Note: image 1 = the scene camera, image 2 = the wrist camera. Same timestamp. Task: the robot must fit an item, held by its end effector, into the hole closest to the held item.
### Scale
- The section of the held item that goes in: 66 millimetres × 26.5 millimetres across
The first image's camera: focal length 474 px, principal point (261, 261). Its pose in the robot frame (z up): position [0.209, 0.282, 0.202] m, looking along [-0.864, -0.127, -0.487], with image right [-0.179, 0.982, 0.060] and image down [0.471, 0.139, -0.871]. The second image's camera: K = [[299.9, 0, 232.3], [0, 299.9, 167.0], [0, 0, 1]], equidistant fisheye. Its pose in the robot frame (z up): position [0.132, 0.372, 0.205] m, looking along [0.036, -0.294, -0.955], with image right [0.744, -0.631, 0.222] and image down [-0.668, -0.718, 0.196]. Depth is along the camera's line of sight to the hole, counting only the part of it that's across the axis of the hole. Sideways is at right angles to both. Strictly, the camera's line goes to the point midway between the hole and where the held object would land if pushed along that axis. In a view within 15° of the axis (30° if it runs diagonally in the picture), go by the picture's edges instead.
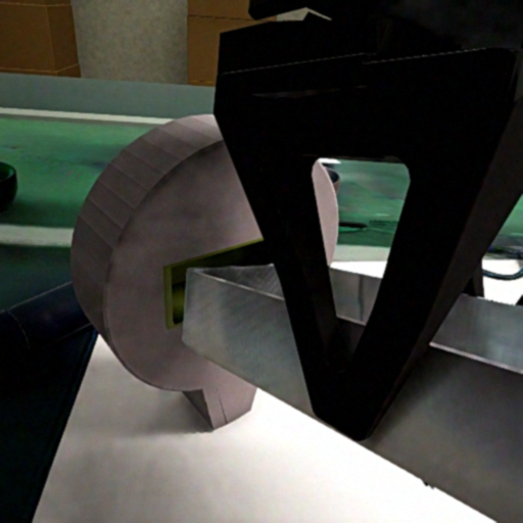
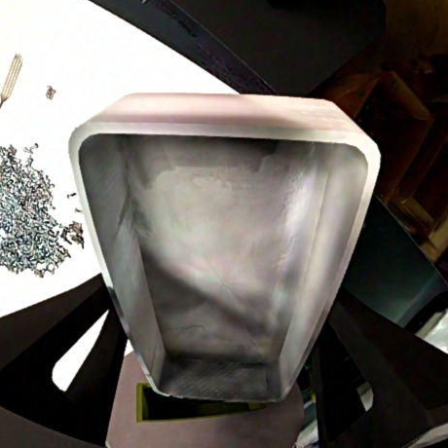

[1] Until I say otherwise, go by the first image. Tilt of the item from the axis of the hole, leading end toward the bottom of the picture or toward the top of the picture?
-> down
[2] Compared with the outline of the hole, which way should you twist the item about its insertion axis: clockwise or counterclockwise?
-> Twist it counterclockwise.
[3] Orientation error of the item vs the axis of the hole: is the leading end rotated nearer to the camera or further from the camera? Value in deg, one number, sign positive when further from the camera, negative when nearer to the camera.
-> 9
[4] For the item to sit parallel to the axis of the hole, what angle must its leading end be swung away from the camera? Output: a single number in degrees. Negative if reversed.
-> -9
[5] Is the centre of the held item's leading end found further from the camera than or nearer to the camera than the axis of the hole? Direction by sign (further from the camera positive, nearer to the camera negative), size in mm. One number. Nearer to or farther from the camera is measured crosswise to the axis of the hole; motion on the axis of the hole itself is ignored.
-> -12
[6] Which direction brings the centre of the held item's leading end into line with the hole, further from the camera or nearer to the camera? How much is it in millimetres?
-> further, 12 mm
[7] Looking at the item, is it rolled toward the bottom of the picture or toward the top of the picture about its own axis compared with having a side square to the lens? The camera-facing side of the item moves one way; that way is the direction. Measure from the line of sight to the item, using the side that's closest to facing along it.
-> down
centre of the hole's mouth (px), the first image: (240, 274)
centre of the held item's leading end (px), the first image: (250, 297)
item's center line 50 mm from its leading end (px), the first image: (351, 333)
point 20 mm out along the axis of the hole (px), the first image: (268, 295)
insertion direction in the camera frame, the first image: [-0.61, -0.42, 0.67]
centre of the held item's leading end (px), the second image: (220, 380)
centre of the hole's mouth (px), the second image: (198, 398)
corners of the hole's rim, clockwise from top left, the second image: (141, 384), (248, 374), (260, 407), (142, 420)
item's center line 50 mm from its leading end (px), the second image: (220, 335)
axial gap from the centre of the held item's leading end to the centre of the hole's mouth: 23 mm
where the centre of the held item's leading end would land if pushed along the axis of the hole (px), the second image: (220, 402)
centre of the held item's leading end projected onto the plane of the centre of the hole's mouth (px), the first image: (217, 272)
